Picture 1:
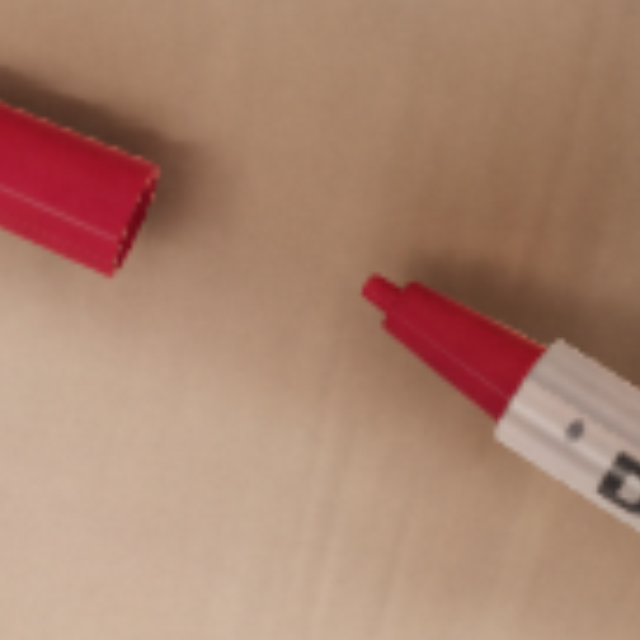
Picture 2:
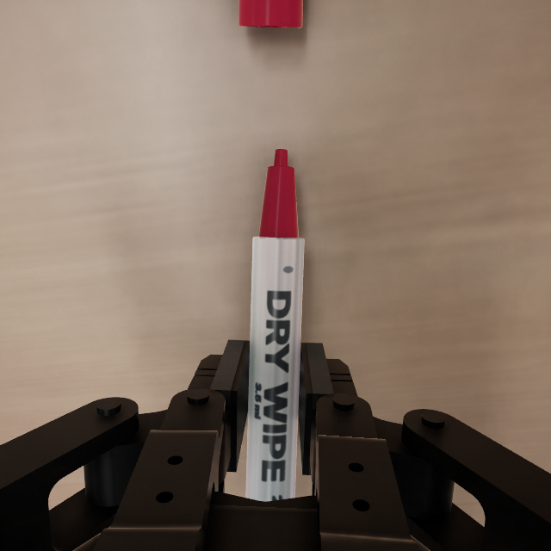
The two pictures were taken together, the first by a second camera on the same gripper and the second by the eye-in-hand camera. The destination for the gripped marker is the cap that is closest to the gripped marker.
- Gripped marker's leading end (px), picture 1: (368, 284)
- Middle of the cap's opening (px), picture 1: (135, 222)
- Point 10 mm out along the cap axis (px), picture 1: (204, 250)
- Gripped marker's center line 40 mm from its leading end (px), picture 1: (619, 447)
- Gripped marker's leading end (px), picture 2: (281, 149)
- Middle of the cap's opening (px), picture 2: (270, 27)
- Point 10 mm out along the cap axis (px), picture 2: (269, 68)
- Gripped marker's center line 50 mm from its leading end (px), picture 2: (276, 318)
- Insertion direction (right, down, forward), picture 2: [0.02, -0.90, -0.44]
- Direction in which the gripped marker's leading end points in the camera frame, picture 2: [0.03, -1.00, -0.09]
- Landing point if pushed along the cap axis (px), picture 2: (284, 27)
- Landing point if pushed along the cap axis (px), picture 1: (147, 193)

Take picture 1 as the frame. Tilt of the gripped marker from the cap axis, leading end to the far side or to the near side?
Far side

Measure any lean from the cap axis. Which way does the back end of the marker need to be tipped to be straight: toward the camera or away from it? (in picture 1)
The back end needs to be tipped away from the camera.

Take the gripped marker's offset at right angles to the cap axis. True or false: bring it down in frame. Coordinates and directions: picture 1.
True

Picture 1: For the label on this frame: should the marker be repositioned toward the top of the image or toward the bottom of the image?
Bottom

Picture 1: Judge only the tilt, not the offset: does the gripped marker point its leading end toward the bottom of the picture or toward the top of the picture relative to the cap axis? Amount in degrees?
Up, 11.5°

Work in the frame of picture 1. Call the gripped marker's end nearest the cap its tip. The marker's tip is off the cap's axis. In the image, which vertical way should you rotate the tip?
Down
